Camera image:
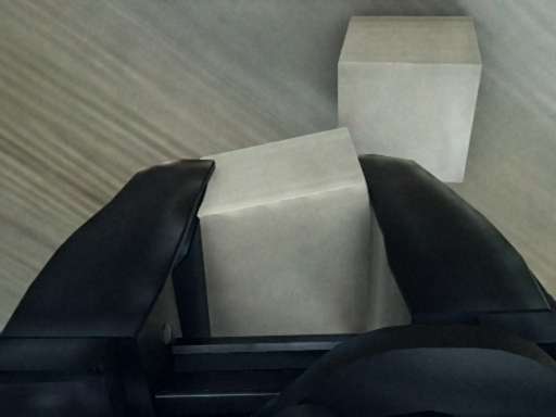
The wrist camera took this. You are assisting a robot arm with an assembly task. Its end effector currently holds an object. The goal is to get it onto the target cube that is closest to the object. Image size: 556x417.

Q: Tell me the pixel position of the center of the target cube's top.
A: (403, 126)

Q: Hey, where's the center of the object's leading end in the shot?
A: (288, 209)

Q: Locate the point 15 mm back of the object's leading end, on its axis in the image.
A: (288, 244)

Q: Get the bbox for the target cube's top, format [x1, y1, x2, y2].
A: [337, 61, 483, 184]

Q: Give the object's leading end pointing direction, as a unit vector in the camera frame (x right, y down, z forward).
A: [0.02, -0.41, 0.91]

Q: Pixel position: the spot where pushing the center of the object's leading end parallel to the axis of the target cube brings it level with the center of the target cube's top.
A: (306, 147)

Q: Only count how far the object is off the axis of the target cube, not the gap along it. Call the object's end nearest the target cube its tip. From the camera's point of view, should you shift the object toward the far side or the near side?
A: The near side

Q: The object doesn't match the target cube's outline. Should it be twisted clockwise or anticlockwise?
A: clockwise

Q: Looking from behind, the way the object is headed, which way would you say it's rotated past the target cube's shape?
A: Counterclockwise.

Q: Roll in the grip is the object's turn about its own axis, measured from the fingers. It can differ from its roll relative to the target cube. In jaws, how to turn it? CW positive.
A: +10°

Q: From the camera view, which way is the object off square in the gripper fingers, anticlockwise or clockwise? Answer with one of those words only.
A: anticlockwise

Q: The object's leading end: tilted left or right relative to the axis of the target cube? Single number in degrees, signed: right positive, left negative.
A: -9

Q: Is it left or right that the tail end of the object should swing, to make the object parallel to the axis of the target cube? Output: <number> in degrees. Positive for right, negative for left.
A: -9

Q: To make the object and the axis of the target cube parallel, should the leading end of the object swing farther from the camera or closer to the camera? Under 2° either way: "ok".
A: closer
